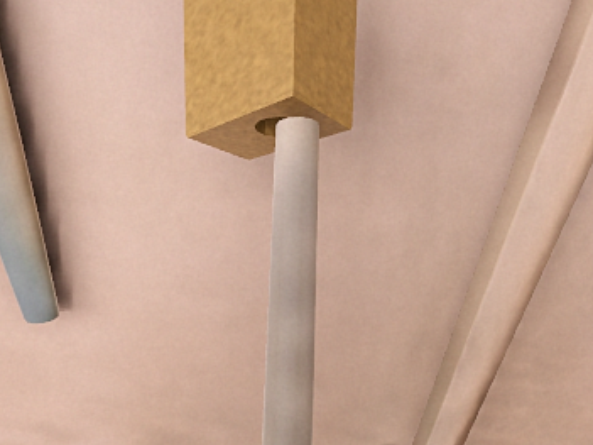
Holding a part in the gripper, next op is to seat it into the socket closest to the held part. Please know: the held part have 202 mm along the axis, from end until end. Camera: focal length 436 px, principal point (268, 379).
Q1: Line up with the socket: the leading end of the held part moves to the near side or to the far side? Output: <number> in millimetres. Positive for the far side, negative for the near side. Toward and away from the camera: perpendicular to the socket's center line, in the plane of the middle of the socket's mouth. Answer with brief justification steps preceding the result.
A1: Leading end at (297, 125), socket at (278, 127)
Gap along the axis ≈ 3.0 mm
Pushed straight in, it lands at (298, 108)
Its miss has a component of 19.0 px to the near side
Scale that way ≈ 2.21 px/mm
Offset = 19.0 / 2.21 = 8.6 mm
Answer: 8.6
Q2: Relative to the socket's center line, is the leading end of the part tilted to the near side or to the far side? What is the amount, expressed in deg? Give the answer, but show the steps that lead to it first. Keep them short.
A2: If it were straight, the part would be seen about 69° from end-on
It's seen about 70° from end-on
Its rear end leans 70 - 69 = 1° to the far side, so its leading end points to the near side
Answer: 1 degree to the near side
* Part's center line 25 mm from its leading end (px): (293, 265)
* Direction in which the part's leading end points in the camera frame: [0.02, -0.98, -0.18]
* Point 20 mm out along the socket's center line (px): (277, 229)
